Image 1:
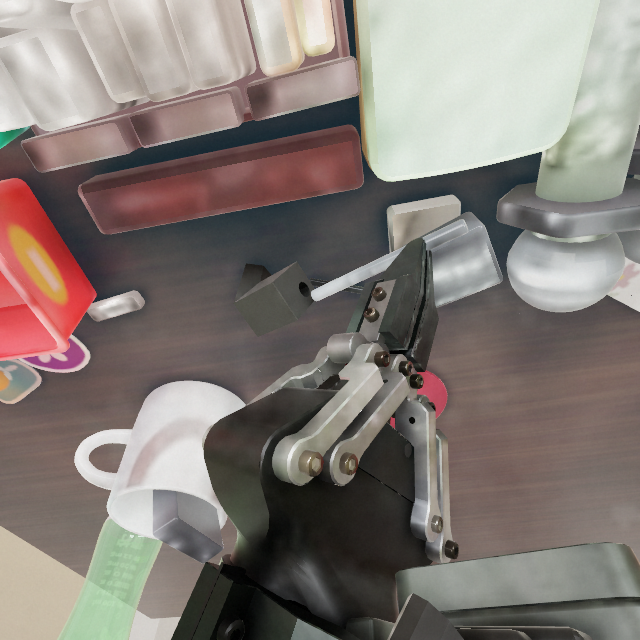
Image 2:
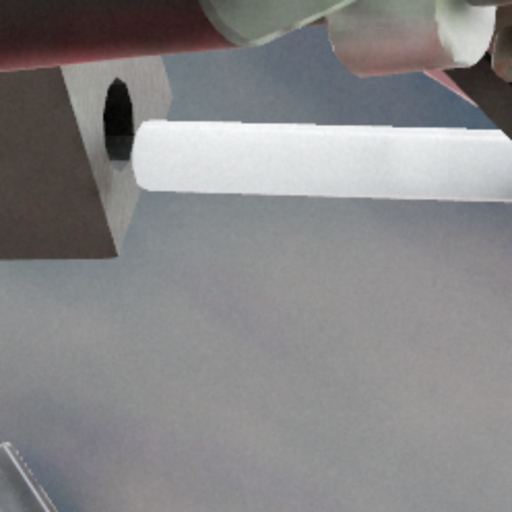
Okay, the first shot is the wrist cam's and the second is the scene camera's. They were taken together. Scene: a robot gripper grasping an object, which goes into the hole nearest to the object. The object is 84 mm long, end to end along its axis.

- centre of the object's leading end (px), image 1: (314, 296)
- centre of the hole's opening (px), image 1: (304, 289)
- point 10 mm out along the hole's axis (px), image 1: (317, 282)
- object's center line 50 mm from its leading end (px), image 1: (394, 258)
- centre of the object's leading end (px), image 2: (140, 155)
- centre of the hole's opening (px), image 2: (118, 124)
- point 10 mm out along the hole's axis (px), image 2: (219, 122)
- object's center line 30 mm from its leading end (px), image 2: (451, 164)
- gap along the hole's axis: 0.37 cm
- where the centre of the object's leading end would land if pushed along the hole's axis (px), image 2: (102, 156)
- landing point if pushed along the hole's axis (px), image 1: (309, 298)

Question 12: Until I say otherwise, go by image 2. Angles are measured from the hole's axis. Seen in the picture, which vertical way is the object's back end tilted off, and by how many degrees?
Down, 3°

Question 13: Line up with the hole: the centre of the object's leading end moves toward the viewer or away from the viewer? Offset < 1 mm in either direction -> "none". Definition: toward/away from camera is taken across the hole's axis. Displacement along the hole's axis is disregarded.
away

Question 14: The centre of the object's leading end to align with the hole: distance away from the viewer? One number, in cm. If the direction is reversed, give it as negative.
0.48

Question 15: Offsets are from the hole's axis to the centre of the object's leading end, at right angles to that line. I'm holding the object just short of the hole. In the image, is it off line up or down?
down

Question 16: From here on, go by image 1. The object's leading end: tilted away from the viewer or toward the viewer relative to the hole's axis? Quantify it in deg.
toward, 3°

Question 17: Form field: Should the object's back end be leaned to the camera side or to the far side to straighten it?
The back end should be leaned 3° to the camera side.
